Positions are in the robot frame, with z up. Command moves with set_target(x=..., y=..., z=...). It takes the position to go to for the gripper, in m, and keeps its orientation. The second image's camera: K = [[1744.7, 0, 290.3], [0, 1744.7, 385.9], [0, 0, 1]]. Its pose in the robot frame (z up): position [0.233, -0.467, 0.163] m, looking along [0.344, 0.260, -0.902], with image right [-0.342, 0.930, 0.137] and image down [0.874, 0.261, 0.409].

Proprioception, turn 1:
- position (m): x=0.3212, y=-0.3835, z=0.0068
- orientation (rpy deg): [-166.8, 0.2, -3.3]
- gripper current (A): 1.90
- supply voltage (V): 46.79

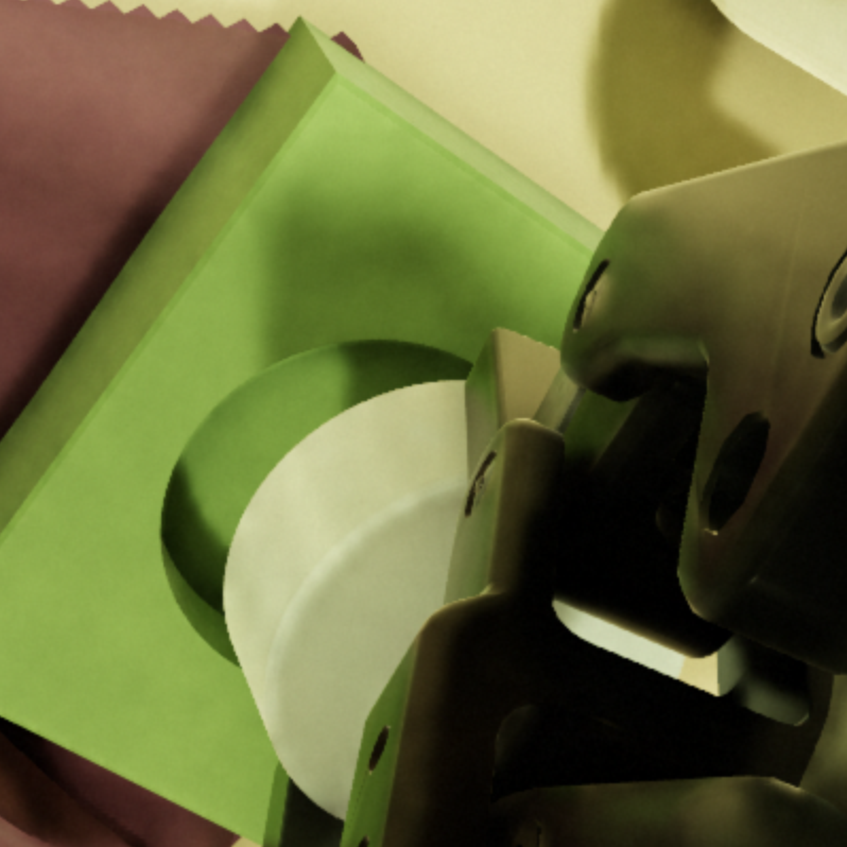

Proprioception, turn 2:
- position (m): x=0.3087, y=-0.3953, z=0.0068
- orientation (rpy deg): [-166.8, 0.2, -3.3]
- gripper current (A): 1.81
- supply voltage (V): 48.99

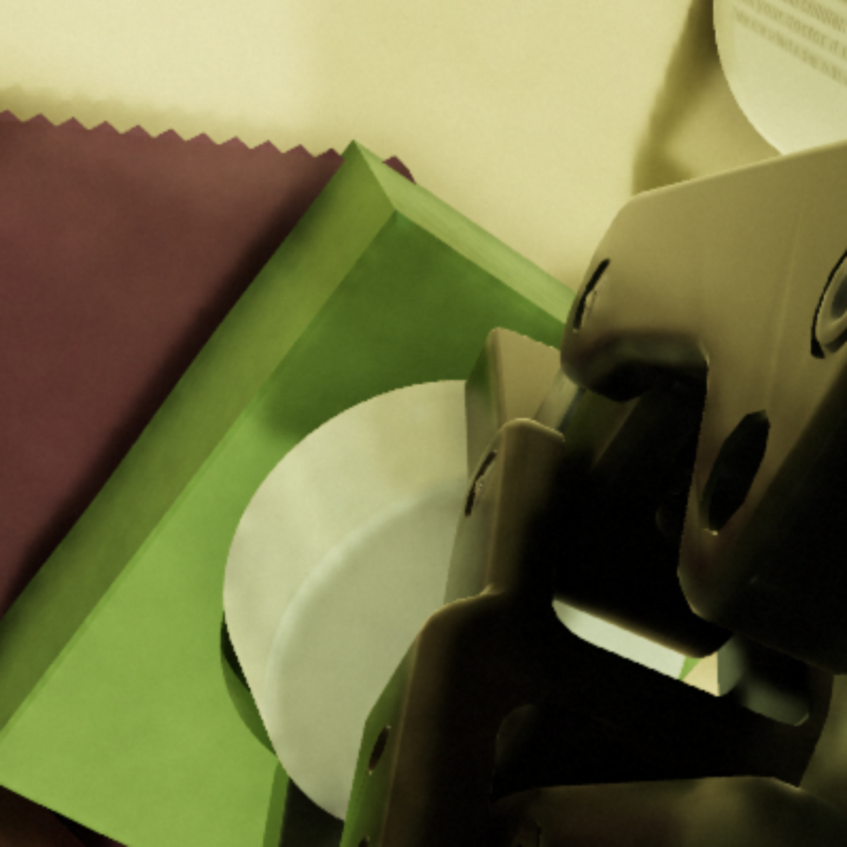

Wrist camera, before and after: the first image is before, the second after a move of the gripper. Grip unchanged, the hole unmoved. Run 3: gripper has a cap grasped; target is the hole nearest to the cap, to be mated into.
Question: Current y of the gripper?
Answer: -0.3953
